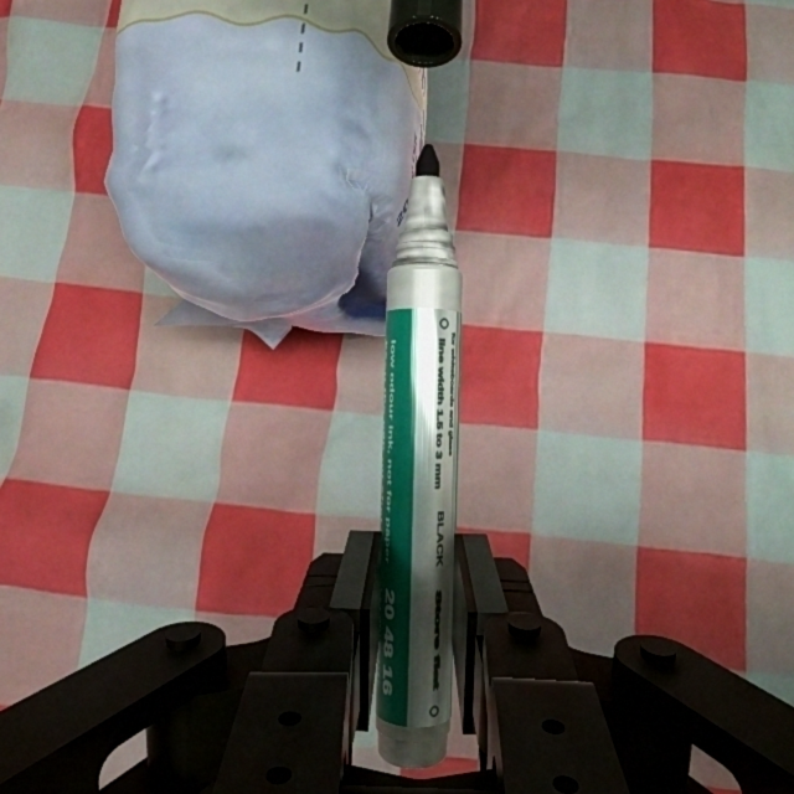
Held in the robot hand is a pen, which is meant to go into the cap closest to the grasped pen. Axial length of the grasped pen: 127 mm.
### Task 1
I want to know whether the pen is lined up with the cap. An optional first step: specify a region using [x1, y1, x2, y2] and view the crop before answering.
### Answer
[240, 0, 630, 390]
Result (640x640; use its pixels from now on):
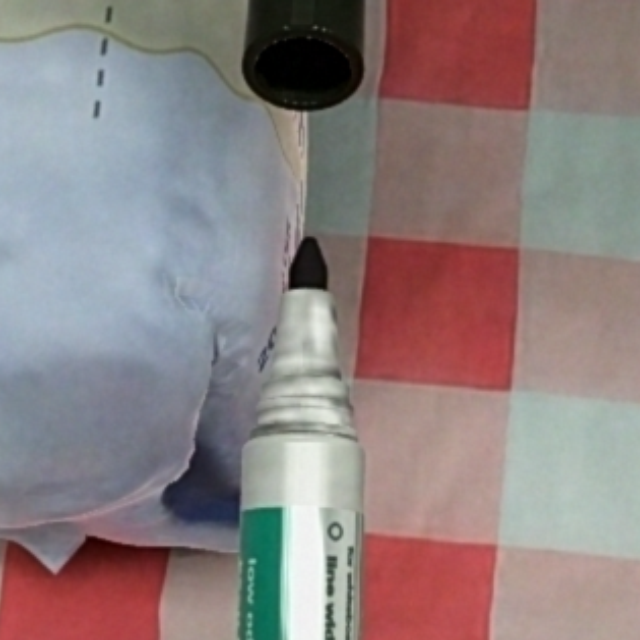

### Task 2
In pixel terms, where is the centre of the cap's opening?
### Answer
(302, 72)

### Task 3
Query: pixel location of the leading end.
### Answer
(309, 238)

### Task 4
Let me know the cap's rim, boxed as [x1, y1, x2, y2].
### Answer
[254, 38, 350, 104]

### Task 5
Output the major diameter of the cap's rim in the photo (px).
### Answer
96 px

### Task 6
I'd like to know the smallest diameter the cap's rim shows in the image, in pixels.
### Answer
65 px

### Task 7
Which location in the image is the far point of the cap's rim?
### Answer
(301, 104)

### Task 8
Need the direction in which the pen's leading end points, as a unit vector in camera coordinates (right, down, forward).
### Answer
[0.03, -1.00, 0.02]

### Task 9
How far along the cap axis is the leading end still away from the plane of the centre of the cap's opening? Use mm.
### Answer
23.9 mm

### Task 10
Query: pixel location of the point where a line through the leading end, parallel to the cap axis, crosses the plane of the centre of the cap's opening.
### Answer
(317, 75)

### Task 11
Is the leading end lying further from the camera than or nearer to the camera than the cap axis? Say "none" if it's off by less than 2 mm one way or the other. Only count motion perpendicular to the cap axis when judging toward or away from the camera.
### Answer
none

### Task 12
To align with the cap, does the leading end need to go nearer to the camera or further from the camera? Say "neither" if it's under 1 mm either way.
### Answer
neither

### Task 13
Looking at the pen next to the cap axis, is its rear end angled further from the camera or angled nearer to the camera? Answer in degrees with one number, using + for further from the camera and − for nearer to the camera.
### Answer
11.7

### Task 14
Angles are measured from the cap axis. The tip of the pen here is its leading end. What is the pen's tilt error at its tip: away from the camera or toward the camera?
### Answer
The tip is off by 11.7° toward the camera.

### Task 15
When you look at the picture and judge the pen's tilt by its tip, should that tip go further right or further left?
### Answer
The tip should go further right.

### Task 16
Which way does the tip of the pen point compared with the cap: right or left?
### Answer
Left

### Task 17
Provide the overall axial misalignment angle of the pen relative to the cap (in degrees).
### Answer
11.8°
